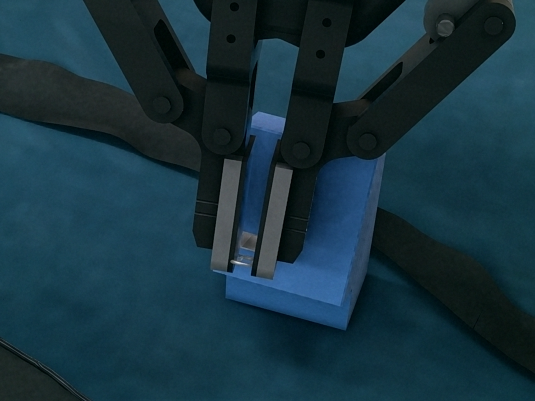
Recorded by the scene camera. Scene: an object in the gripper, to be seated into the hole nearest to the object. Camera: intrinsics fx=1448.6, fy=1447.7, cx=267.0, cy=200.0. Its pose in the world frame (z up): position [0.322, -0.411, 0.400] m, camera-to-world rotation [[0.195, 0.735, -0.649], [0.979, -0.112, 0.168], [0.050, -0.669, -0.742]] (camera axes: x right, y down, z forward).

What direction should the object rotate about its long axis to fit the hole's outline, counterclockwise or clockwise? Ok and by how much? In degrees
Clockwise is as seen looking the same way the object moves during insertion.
3° clockwise
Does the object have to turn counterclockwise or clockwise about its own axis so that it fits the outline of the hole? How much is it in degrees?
3° clockwise
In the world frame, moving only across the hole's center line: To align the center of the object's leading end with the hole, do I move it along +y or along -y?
+y
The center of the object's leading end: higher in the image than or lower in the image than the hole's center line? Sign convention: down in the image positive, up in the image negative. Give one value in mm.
1.5
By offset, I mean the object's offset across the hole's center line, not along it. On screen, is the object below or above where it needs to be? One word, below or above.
below
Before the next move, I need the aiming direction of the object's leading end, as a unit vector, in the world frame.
[-0.66, 0.22, -0.72]
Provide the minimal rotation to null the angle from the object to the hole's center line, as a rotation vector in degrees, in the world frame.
[9, 10, -5]
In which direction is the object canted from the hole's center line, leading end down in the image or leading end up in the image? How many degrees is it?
12° down
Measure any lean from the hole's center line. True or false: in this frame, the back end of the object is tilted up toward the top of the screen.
True
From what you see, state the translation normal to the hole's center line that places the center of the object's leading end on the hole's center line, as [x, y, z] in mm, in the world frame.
[-0.6, 0.8, 1.4]
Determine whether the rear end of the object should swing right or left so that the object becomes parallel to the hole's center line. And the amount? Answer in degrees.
9° left
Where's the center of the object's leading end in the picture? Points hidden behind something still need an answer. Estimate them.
(248, 257)
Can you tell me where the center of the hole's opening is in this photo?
(258, 244)
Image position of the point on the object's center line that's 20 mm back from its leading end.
(244, 261)
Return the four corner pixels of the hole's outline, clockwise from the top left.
(242, 232), (277, 241), (274, 255), (239, 246)
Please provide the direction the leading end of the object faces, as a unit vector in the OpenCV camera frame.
[0.05, -0.02, 1.00]
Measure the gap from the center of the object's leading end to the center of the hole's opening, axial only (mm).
10.8
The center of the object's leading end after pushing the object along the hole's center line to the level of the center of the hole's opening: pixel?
(256, 248)
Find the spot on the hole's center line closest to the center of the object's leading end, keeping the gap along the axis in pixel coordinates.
(251, 252)
